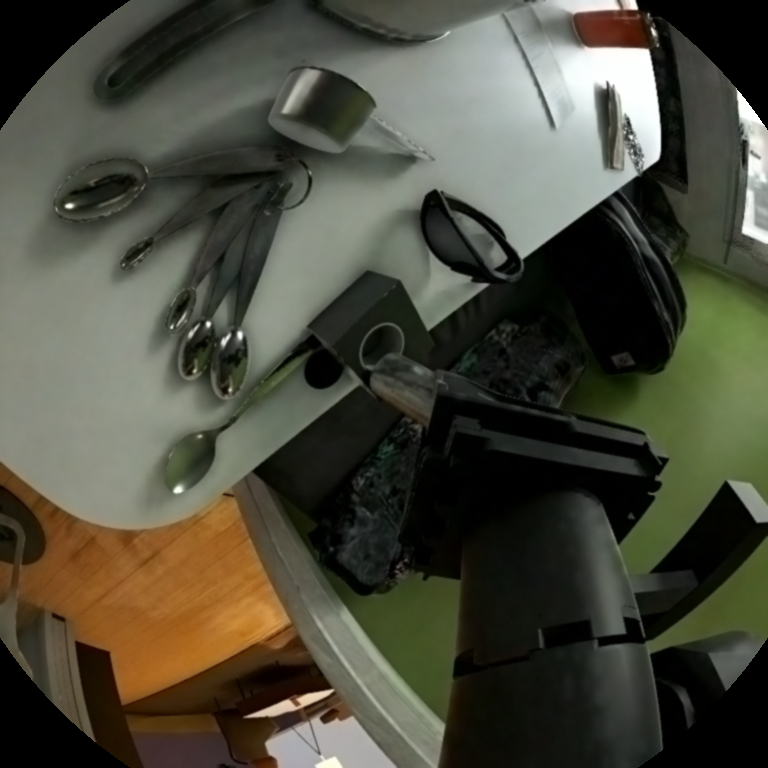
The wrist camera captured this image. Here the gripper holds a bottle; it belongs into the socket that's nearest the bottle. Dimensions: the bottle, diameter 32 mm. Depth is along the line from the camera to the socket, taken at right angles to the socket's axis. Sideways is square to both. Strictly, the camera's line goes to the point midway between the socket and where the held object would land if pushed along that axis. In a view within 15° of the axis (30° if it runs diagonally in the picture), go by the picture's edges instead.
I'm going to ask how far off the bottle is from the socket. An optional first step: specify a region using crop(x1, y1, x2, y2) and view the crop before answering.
crop(350, 310, 480, 440)
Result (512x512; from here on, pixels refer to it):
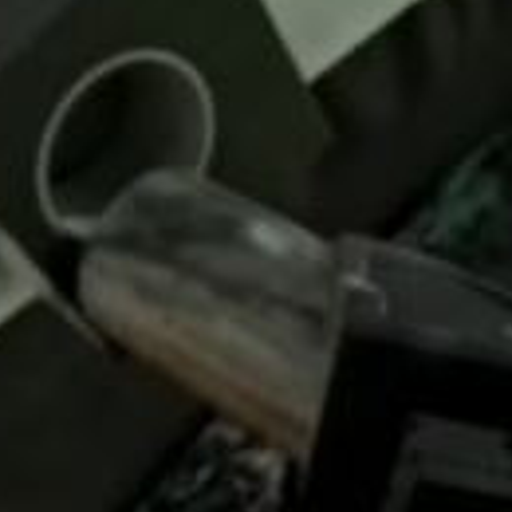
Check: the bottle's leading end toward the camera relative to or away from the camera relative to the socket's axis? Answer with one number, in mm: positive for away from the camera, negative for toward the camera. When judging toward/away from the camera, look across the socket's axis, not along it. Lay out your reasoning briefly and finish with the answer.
Leading end at (150, 253), socket at (129, 152)
Gap along the axis ≈ 2.6 mm
Pushed straight in, it lands at (141, 247)
Its miss has a component of 63.0 px away from the camera
Scale that way ≈ 4.22 px/mm
Offset = 63.0 / 4.22 = 14.9 mm
So: 14.9
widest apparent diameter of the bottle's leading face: 184 px
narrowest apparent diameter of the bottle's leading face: 116 px
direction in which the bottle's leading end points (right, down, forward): [-0.66, -0.42, 0.63]
